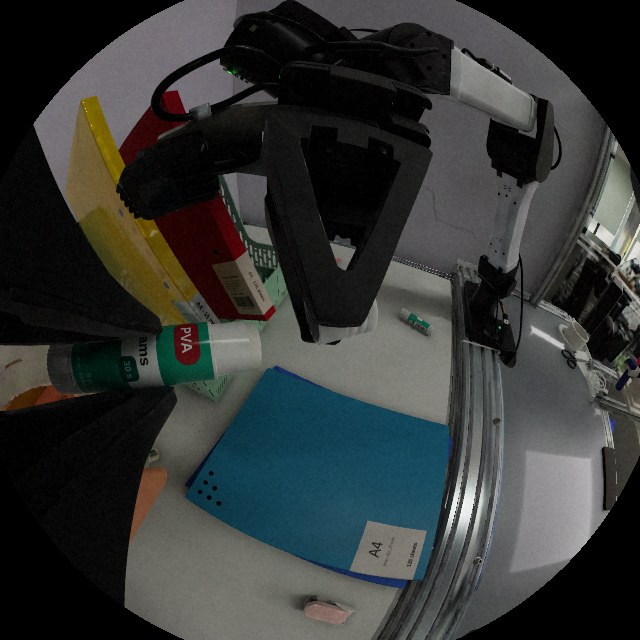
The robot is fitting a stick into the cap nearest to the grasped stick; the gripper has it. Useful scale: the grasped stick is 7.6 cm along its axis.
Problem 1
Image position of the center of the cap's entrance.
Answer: (311, 316)

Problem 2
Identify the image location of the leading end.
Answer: (256, 344)

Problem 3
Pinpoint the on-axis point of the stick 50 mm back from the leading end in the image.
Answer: (116, 361)

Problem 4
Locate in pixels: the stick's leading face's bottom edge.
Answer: (259, 367)

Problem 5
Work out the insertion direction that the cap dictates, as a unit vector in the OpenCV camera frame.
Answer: [0.95, -0.22, 0.22]

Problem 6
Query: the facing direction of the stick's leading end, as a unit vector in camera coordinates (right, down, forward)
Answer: [0.88, -0.10, 0.47]

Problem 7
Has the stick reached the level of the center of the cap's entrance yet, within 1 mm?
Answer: No

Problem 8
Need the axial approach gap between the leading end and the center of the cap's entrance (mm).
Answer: 20 mm

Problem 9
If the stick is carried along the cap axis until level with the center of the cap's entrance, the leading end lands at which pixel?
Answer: (311, 331)

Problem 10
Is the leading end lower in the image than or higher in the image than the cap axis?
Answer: Lower

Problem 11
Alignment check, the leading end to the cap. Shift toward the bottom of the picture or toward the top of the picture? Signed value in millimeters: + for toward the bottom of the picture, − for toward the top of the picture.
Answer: -5

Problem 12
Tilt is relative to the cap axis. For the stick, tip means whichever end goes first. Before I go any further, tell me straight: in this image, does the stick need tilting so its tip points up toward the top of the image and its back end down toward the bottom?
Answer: Yes

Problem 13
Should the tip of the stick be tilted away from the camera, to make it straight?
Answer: No

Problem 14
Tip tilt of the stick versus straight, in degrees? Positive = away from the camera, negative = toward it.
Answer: +15°

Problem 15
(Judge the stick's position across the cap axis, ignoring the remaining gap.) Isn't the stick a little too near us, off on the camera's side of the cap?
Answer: No

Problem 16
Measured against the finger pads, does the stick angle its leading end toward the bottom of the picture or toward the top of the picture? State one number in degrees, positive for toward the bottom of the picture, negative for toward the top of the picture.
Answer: 0
